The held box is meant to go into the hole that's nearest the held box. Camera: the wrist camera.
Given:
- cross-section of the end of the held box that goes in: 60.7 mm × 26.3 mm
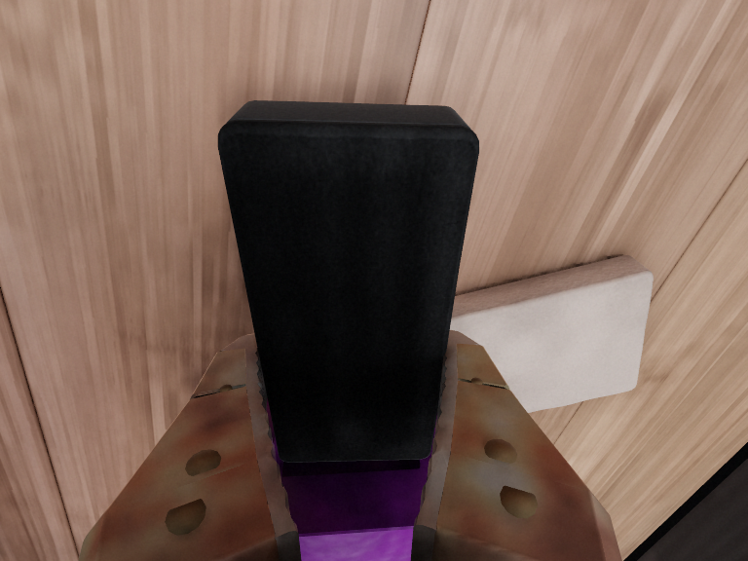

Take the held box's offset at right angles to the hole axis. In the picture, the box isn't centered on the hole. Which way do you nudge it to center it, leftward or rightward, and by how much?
Leftward, 4.7 mm
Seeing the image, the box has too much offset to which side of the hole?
The right
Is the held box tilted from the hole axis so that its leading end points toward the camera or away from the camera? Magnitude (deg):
Away, 3°
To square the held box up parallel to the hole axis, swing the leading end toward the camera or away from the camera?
Toward
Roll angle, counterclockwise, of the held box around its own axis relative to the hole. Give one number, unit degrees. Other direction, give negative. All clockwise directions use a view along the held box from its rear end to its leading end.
-2
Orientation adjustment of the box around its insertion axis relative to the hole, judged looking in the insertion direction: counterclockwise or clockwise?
counterclockwise
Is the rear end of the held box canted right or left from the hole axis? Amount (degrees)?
0°
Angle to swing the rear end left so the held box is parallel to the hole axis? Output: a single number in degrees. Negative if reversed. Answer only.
0
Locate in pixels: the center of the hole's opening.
[345, 443]
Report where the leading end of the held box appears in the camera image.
[355, 434]
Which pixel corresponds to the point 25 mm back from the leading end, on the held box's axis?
[355, 396]
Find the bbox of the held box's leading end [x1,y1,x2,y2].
[283, 407, 427, 465]
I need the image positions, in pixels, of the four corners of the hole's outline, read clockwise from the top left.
[277, 421], [411, 414], [421, 468], [268, 477]
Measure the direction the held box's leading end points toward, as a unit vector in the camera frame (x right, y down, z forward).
[-0.02, 0.82, 0.57]
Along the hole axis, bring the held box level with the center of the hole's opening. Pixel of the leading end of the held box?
[356, 443]
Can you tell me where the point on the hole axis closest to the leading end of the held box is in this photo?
[344, 434]
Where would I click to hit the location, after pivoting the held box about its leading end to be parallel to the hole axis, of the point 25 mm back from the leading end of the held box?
[355, 393]
